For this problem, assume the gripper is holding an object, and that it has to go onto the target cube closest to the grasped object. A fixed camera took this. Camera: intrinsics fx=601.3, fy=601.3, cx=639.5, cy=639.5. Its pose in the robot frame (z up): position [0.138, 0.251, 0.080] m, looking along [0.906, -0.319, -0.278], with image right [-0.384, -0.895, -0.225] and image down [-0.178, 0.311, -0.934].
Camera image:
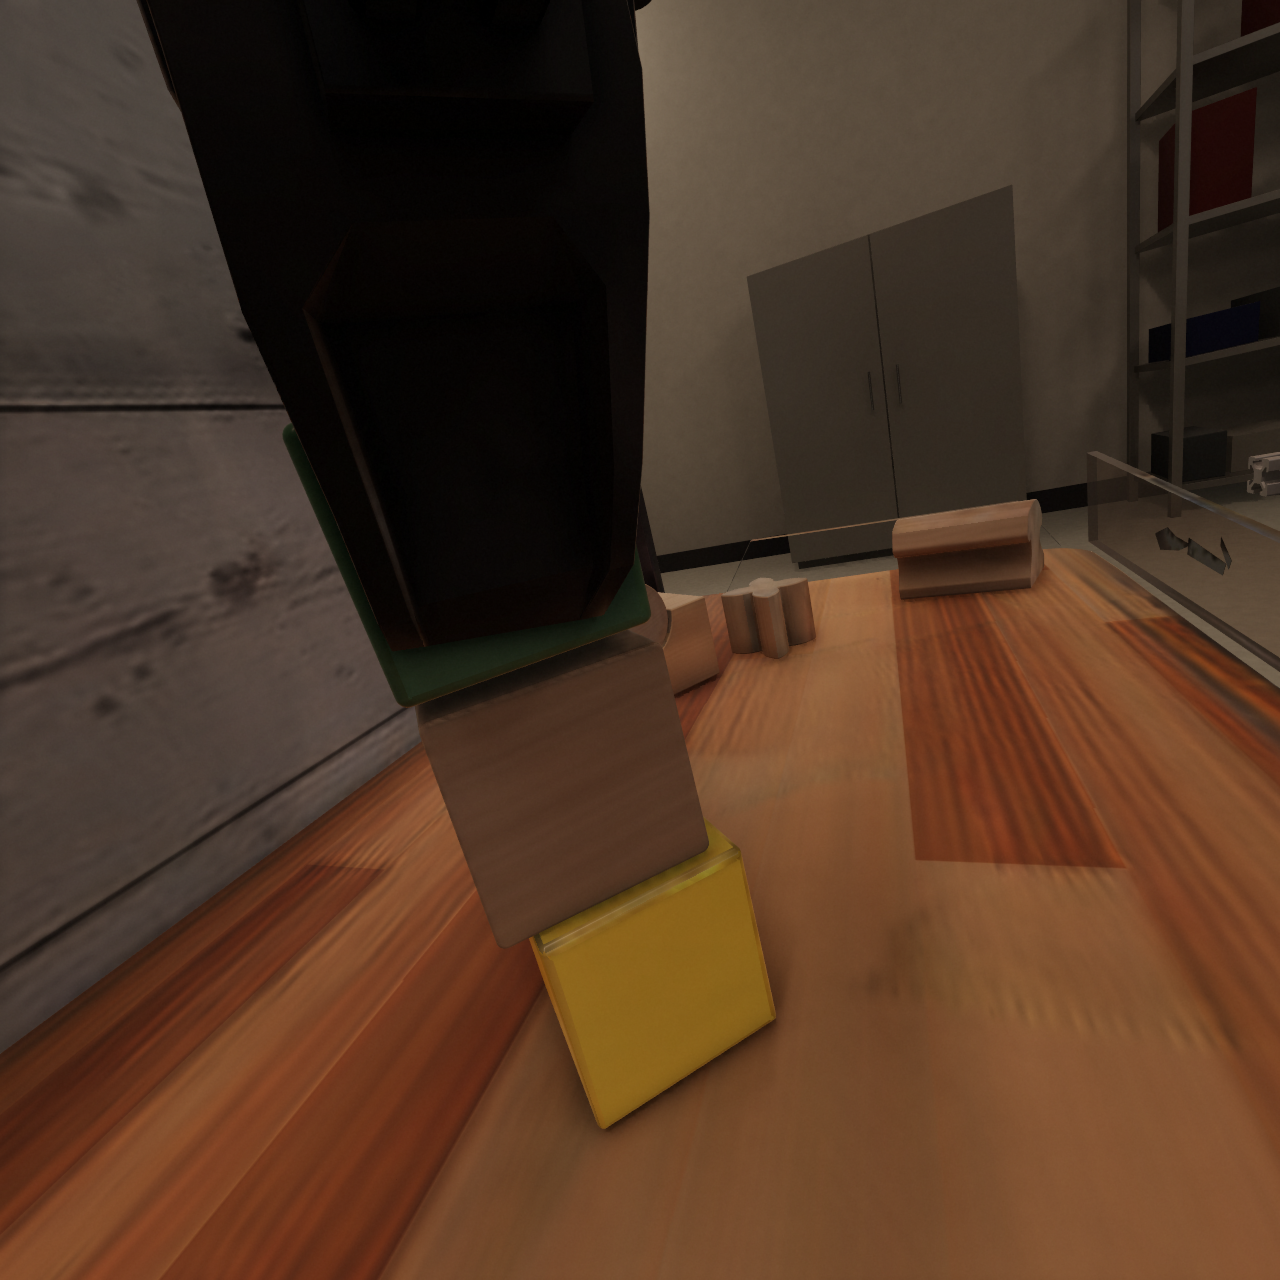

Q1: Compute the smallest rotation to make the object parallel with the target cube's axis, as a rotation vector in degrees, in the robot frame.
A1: [2, 7, 0]
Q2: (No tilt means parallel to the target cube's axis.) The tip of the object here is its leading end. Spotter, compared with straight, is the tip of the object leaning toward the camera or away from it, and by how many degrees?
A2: Away from the camera, 7°
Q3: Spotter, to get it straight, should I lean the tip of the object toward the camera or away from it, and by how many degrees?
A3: Toward the camera, 7°
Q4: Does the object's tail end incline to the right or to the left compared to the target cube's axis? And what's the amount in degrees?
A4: left, 1°
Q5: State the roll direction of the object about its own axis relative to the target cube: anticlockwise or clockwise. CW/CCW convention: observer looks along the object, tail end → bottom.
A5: clockwise
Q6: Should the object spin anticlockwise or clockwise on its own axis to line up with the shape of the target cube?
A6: anticlockwise
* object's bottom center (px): (511, 628)
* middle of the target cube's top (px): (520, 653)
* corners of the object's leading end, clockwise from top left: (394, 633), (582, 572), (657, 623), (400, 716)
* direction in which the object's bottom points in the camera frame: [0.21, 0.89, 0.40]
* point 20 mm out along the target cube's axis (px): (475, 504)
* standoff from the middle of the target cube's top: 4 mm
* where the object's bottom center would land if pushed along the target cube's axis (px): (520, 657)
